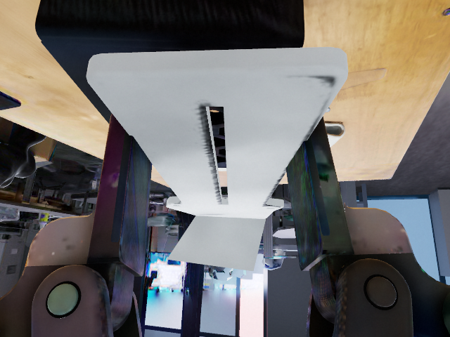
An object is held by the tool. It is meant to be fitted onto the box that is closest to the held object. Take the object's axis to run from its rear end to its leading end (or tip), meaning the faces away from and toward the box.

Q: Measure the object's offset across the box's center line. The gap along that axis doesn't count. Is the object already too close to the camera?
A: Yes
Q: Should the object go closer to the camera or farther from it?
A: Farther
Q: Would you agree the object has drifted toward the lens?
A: Yes
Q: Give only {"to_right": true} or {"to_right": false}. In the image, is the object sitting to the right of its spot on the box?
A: {"to_right": true}
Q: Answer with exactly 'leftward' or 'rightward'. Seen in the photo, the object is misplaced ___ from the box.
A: rightward
